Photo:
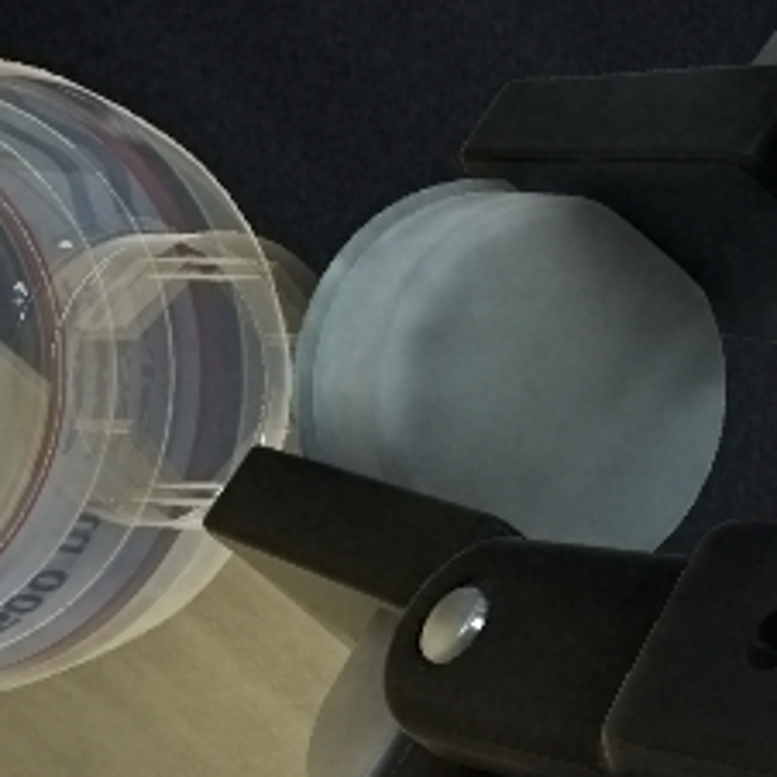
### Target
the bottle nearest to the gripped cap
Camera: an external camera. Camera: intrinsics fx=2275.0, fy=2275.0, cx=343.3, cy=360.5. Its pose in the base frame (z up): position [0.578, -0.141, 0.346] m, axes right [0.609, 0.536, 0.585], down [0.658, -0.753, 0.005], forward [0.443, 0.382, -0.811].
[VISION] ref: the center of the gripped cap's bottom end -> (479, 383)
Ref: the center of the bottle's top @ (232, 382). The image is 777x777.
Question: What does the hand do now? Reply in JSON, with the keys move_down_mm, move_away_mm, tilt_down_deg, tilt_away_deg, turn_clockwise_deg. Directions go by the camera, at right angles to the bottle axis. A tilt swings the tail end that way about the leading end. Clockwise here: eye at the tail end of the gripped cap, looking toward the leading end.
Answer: {"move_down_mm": 0.3, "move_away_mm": 0.5, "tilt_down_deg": -4, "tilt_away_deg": 12, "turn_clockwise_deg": 0}
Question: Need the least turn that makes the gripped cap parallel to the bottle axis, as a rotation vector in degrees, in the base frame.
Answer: [-10, 7, 0]
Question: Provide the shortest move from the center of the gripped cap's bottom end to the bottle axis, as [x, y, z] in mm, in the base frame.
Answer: [0.6, 0.1, 0.0]
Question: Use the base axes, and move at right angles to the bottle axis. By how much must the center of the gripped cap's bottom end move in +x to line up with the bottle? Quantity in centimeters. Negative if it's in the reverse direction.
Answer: 0.06
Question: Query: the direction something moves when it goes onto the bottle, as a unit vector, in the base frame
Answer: [0.00, 0.00, -1.00]
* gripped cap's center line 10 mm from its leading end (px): (546, 394)
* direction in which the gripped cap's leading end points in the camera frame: [-0.40, -0.06, 0.91]
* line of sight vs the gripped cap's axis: 27°
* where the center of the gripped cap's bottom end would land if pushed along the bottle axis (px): (226, 378)
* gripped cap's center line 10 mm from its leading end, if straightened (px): (572, 385)
